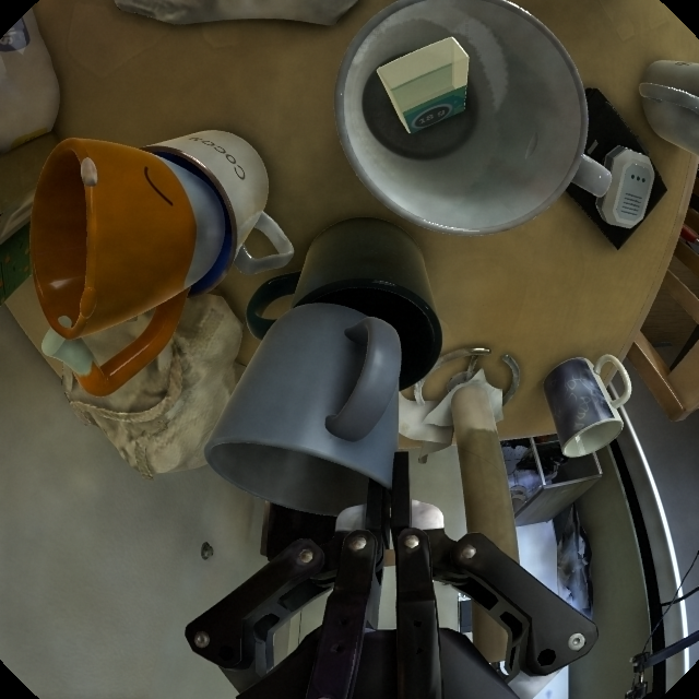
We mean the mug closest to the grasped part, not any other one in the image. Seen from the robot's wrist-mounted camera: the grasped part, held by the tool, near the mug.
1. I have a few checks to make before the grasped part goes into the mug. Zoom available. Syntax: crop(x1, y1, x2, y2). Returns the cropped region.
crop(110, 180, 500, 570)
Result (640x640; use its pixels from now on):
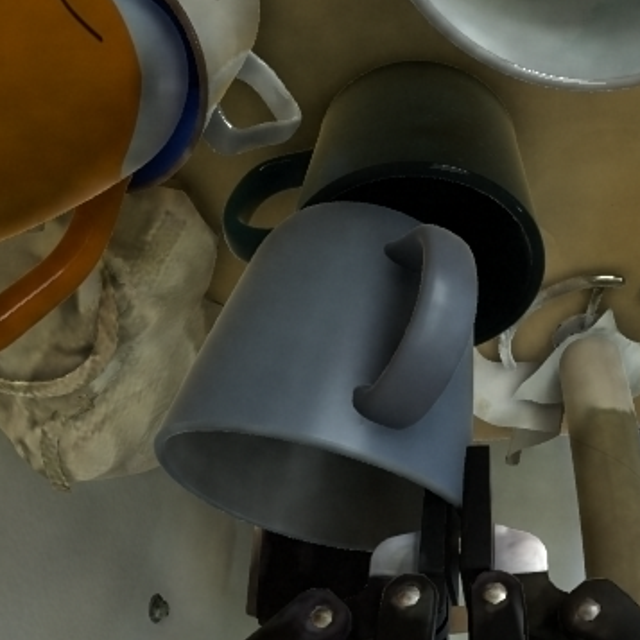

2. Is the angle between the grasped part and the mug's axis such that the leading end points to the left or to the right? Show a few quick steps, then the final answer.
Leading end at (363, 284)
50 mm back along its center line: (332, 402)
If it were straight, that would be at (349, 401)
The difference has a component of 17.6 px to the left
At about 3.28 px/mm, that's 17.6 / 3.28 = 5.4 mm
Its tail end leans asin(5.4 / 50) = 6° that way, so its leading end points to the right
Answer: right

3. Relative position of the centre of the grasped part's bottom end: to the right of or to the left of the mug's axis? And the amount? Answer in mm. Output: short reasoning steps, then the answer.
Leading end at (363, 284), mug at (414, 278)
Gap along the axis ≈ 4.3 mm
Pushed straight in, it lands at (365, 275)
Its miss has a component of 49.3 px to the left
Scale that way ≈ 2.71 px/mm
Offset = 49.3 / 2.71 = 18.2 mm
Answer: left, 18.2 mm

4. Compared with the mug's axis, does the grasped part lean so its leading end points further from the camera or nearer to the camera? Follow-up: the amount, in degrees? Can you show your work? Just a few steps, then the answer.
If it were straight, the grasped part would be seen about 46° from end-on
It's seen about 49° from end-on
Its tail end leans 49 - 46 = 3° further from the camera, so its leading end points nearer to the camera
Answer: nearer, 3°

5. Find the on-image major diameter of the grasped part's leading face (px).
211 px

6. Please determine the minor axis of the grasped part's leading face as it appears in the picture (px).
142 px

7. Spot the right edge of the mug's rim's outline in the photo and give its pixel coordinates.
(533, 288)

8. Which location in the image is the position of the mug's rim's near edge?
(426, 176)

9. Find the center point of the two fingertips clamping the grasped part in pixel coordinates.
(461, 465)

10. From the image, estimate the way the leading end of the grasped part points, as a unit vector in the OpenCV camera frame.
[0.16, -0.71, 0.68]
